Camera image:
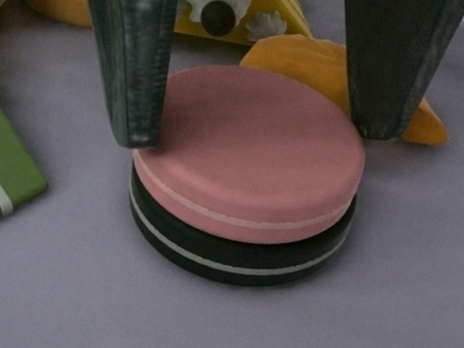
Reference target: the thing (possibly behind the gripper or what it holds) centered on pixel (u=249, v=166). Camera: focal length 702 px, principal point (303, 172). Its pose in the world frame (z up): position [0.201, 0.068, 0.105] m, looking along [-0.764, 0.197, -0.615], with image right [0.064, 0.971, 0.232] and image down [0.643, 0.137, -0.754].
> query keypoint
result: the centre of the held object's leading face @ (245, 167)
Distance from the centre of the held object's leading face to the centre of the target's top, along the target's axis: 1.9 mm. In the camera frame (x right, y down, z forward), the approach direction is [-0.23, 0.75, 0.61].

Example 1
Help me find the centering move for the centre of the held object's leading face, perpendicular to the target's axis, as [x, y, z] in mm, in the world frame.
[-2.9, 1.3, 0.0]

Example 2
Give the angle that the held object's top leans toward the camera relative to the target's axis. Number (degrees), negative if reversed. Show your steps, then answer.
Bottom at (245, 167)
10 mm back along its center line: (255, 128)
If it were straight, that would be at (254, 128)
The difference has a component of 0.5 px away from the camera
At about 3.02 px/mm, that's 0.5 / 3.02 = 0.2 mm
Its top leans asin(0.2 / 10) = 1° that way, so its bottom points toward the camera
Answer: -1

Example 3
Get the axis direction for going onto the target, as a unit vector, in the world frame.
[0.00, 0.00, -1.00]

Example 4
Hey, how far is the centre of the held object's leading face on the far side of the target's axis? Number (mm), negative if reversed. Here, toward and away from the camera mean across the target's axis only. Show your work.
Bottom at (245, 167), target at (249, 166)
Gap along the axis ≈ 1.9 mm
Pushed straight on, it lands at (243, 175)
Its miss has a component of 9.4 px toward the camera
Scale that way ≈ 3.08 px/mm
Offset = 9.4 / 3.08 = 3.1 mm
Answer: -3.1

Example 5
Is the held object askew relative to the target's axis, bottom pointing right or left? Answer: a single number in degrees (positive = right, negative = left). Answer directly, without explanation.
-1

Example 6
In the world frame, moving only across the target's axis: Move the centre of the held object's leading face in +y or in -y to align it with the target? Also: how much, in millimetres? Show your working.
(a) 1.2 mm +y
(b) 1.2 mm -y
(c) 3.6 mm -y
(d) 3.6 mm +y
Move right ≈ 0.8 mm, along [0.15, 0.99, 0.00]
Move away from the camera ≈ 3.0 mm, along [-0.99, 0.15, 0.00]
y: 0.8 × 0.99 + 3.0 × 0.15 = 1.2 mm
Answer: a

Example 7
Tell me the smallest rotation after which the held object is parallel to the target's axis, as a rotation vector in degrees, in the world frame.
[1, 1, 0]

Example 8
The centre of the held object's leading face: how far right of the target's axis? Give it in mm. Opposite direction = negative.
-0.8

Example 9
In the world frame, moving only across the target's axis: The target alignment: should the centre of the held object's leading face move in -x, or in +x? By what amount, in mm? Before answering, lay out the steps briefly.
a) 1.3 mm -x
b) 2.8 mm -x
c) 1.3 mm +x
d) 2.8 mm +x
Move right ≈ 0.8 mm, along [0.15, 0.99, 0.00]
Move away from the camera ≈ 3.0 mm, along [-0.99, 0.15, 0.00]
x: 0.8 × 0.15 + 3.0 × -0.99 = -2.8 mm
Answer: b
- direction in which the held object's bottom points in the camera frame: [-0.25, 0.76, 0.60]
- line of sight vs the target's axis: 51°
